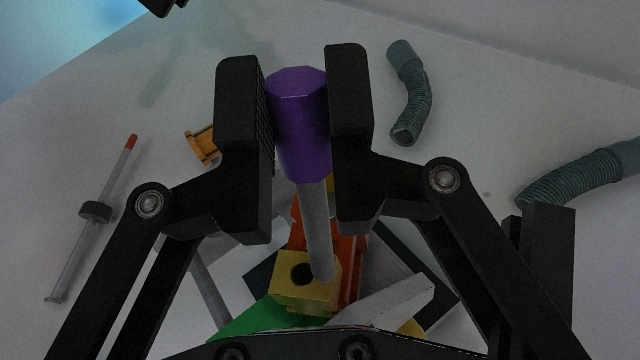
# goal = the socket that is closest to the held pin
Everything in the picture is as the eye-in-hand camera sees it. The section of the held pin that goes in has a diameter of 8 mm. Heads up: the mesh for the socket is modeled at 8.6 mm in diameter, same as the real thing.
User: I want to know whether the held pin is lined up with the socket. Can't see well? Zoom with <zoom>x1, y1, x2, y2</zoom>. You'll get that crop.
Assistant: <zoom>260, 200, 390, 330</zoom>
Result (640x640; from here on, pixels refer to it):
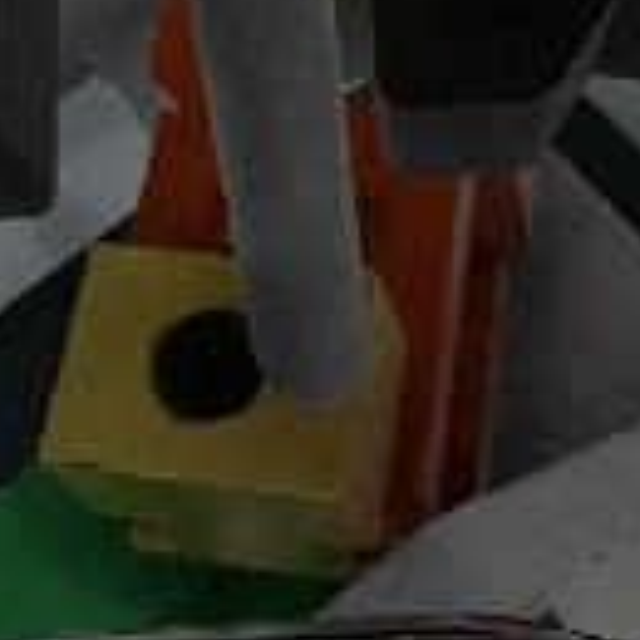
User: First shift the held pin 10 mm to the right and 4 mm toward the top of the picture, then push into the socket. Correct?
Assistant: Not yet. That move goes the wrong way. Swing the held pin's tail end 6.8° to the left and 10.8° toward the bottom of the picture, pivoting on its bottom. Shift the held pin 10 mm to the left and 4 mm toward the top of the picture. Then push it straight in.
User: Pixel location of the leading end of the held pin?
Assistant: (316,378)
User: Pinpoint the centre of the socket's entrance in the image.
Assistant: (208,363)
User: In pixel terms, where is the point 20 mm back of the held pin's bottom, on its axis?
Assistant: (292,211)
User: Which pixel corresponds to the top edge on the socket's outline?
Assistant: (209,309)
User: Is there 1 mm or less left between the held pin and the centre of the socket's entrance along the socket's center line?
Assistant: no
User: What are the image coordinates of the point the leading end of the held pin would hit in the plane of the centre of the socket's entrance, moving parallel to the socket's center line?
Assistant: (334,410)
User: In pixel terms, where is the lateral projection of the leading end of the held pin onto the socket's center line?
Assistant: (186,331)
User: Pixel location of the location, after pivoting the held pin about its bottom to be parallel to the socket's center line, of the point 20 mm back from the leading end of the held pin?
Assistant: (253,266)
